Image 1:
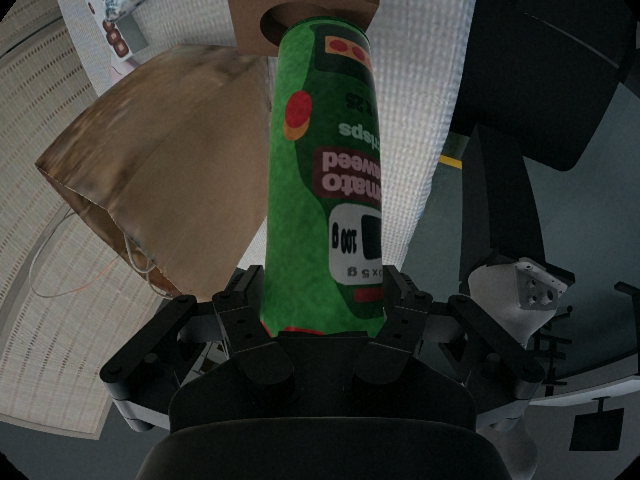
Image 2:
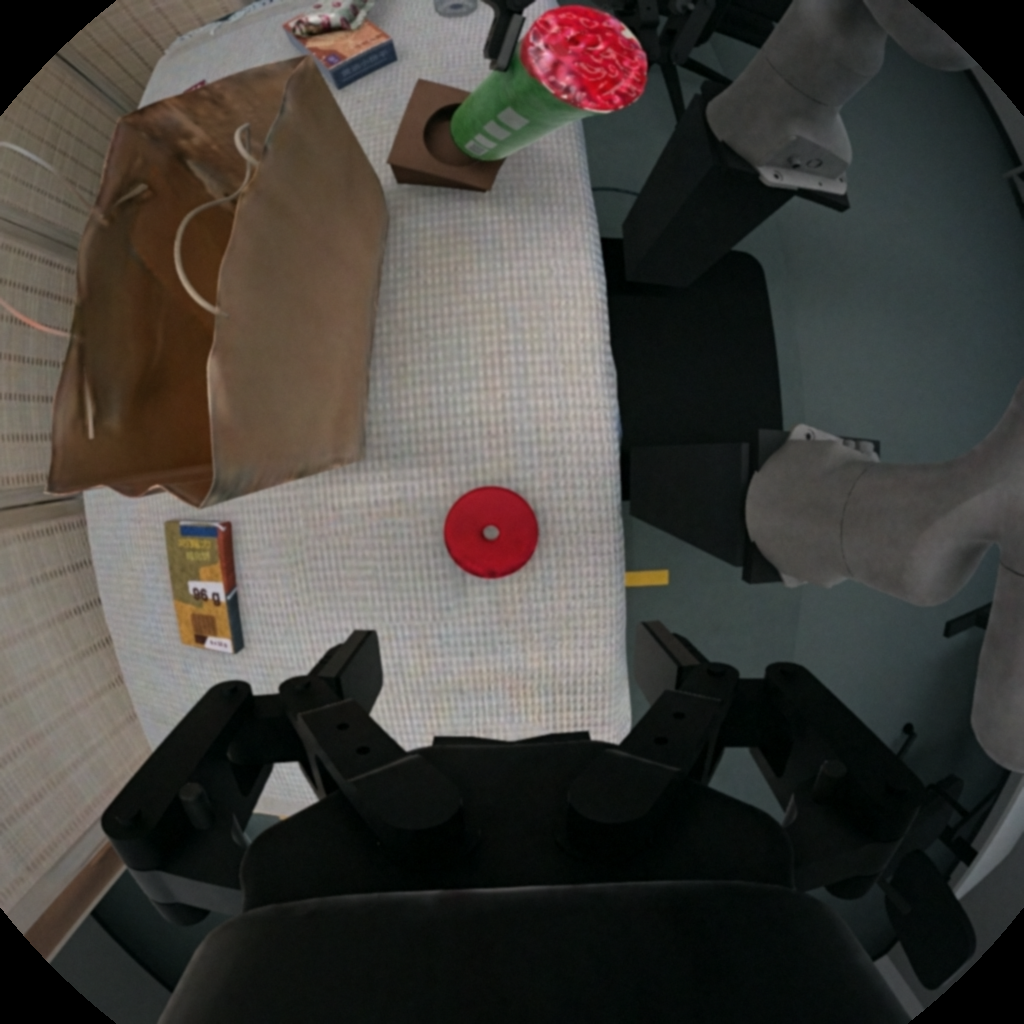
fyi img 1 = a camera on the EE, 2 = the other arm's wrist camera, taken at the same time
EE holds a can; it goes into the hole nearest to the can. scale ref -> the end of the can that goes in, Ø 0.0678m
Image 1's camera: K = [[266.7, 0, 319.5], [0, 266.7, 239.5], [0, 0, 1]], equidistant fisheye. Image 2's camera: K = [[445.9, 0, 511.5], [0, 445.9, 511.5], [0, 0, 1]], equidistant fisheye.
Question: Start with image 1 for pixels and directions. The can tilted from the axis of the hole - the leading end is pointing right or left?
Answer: left
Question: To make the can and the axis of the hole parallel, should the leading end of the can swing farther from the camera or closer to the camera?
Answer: closer
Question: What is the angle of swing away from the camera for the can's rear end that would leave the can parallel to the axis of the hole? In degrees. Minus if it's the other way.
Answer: 10
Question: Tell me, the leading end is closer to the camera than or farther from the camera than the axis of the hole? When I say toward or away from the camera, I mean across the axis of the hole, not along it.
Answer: closer
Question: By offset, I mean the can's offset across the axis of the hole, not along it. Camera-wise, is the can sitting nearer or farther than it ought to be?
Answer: nearer
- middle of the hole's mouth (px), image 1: (302, 30)
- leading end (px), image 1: (324, 48)
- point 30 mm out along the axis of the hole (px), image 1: (295, 57)
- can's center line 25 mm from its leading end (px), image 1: (324, 70)
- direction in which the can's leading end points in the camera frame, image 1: [0.01, -0.99, 0.11]
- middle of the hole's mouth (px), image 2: (459, 134)
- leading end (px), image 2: (485, 129)
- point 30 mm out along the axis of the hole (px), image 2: (461, 131)
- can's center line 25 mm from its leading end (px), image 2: (493, 123)
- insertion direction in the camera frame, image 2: [-0.17, -0.67, 0.72]
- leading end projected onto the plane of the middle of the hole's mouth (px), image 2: (482, 132)
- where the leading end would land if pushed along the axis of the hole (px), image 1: (328, 27)
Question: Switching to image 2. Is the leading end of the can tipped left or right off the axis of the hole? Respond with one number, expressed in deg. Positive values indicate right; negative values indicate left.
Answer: -8
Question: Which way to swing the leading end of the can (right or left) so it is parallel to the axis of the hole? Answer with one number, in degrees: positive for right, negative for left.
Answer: 8
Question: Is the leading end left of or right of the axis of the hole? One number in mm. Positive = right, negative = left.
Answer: 22
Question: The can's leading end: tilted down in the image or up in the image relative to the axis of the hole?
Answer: down
